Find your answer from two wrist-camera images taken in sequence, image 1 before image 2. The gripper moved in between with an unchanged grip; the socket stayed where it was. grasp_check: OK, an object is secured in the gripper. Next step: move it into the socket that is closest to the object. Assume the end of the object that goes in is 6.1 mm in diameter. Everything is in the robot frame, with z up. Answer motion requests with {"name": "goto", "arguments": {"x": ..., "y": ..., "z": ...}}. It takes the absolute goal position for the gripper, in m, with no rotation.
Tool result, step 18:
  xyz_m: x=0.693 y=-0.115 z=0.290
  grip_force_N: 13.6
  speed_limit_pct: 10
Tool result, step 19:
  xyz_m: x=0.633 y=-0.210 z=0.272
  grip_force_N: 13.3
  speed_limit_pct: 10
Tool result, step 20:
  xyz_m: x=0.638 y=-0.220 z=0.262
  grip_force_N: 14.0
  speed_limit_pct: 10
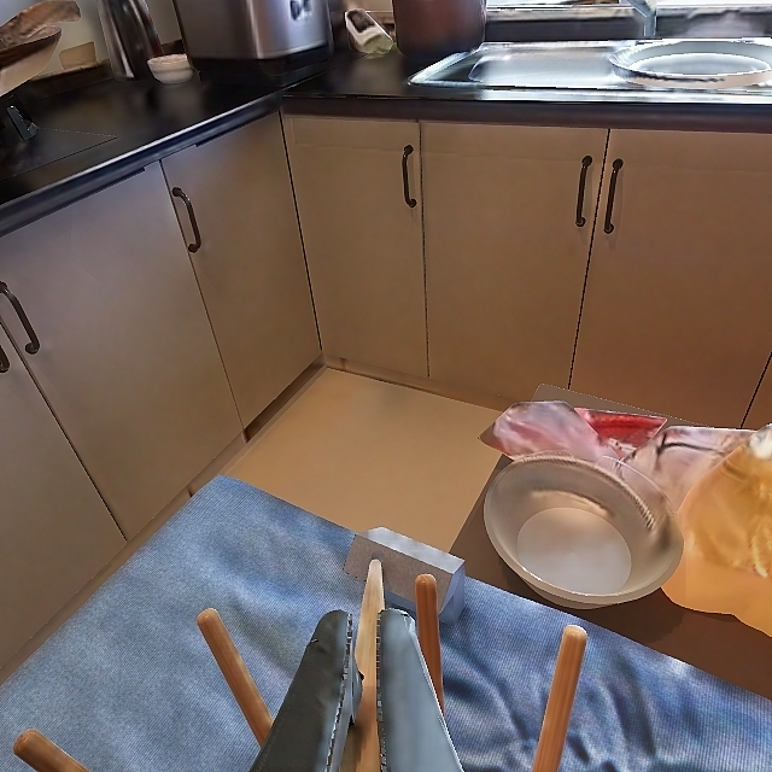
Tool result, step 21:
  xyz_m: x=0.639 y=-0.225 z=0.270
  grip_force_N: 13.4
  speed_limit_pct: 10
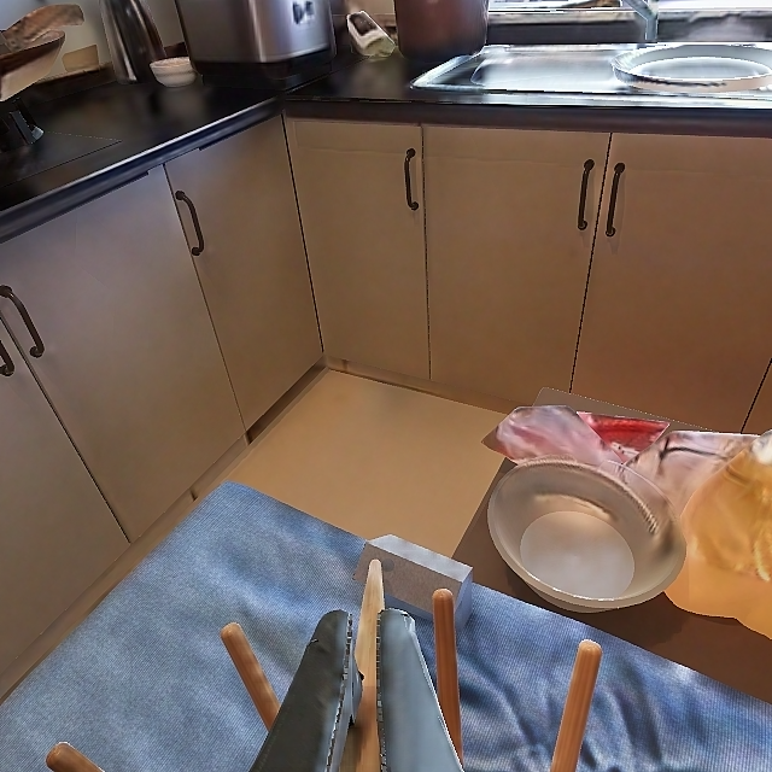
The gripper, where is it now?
x=0.639 y=-0.225 z=0.270

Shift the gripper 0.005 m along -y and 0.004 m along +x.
{"name": "goto", "arguments": {"x": 0.643, "y": -0.230, "z": 0.270}}

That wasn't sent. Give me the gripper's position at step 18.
x=0.693 y=-0.115 z=0.290
